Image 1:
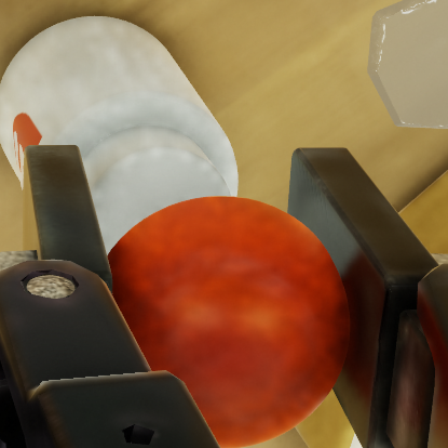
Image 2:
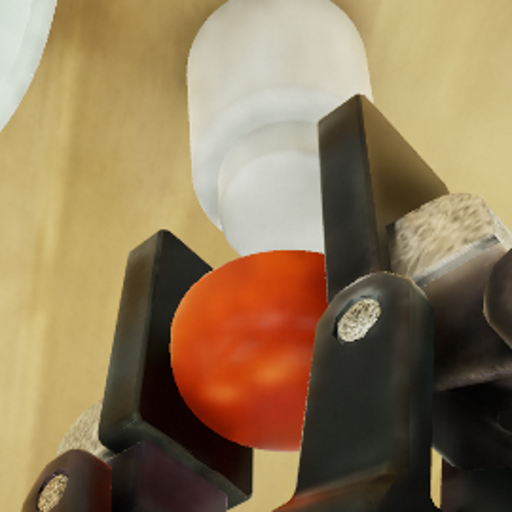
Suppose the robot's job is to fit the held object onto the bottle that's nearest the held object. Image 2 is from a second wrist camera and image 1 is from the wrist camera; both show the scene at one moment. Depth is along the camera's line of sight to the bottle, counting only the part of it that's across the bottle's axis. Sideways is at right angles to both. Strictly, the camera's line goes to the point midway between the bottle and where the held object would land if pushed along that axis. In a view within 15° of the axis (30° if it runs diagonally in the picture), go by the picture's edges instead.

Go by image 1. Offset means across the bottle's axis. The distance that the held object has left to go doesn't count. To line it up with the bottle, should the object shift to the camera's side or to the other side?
the other side

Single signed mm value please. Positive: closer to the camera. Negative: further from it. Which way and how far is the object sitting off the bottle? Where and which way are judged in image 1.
2

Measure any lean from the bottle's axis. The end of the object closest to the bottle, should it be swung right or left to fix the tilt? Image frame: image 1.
It should be swung left.

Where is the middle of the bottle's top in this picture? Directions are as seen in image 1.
x=159, y=222

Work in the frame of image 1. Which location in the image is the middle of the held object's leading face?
x=213, y=308

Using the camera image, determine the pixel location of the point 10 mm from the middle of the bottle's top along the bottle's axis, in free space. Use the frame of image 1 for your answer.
x=177, y=253

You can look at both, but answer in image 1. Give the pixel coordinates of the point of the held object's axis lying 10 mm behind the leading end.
x=231, y=356

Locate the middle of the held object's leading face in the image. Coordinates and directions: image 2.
x=287, y=334

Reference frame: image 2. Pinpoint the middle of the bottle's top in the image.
x=290, y=215

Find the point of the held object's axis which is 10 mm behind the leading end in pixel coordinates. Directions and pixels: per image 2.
x=288, y=394

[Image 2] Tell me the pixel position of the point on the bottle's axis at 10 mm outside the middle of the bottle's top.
x=294, y=253

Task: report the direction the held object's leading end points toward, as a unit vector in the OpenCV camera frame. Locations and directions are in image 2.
[0.03, -0.69, 0.73]

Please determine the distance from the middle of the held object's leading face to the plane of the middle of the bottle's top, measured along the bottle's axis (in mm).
29 mm

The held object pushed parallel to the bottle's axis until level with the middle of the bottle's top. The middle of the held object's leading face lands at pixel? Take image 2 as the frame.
x=277, y=211

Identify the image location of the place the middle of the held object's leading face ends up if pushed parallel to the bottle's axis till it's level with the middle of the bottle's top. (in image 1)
x=152, y=209

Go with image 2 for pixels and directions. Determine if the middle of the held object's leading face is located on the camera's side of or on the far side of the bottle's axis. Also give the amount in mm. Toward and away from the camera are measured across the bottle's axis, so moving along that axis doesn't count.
Camera's side, 1 mm

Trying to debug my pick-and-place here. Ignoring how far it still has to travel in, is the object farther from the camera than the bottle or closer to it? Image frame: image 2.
Closer
